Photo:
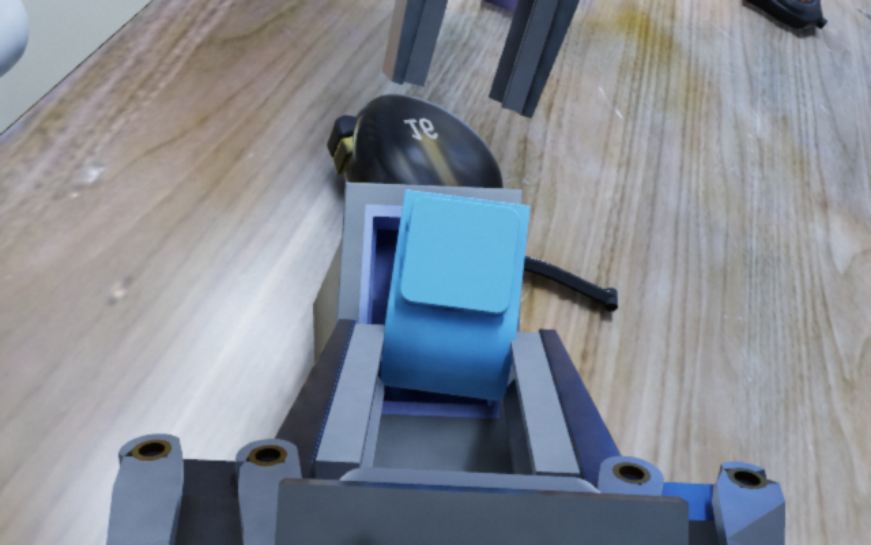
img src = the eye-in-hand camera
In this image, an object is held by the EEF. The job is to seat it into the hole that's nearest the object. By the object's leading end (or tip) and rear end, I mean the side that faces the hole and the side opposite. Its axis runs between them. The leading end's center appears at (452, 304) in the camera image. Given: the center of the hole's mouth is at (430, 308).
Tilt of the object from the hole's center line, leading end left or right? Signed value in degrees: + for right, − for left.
0

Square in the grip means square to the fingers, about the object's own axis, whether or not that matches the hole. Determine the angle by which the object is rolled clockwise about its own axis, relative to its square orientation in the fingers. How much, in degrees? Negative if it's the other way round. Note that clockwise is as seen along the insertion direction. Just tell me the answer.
5

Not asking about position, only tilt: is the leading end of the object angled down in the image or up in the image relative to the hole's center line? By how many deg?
down, 1°

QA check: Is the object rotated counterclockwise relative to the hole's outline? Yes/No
No

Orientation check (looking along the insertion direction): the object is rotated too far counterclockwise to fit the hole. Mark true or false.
False

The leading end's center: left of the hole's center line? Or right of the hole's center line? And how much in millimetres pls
right, 5.9 mm

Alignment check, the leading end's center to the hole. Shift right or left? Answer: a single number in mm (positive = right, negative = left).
-5.9

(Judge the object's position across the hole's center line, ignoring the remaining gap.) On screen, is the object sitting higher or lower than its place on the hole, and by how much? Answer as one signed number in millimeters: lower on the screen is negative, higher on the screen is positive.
+1.1 mm

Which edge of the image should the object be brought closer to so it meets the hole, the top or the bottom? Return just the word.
bottom
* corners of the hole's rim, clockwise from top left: (373, 216), (496, 221), (491, 405), (362, 400)
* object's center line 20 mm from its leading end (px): (455, 289)
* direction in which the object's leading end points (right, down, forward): [-0.01, 0.22, 0.98]
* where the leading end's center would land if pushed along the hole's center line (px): (452, 304)
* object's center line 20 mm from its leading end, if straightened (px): (455, 291)
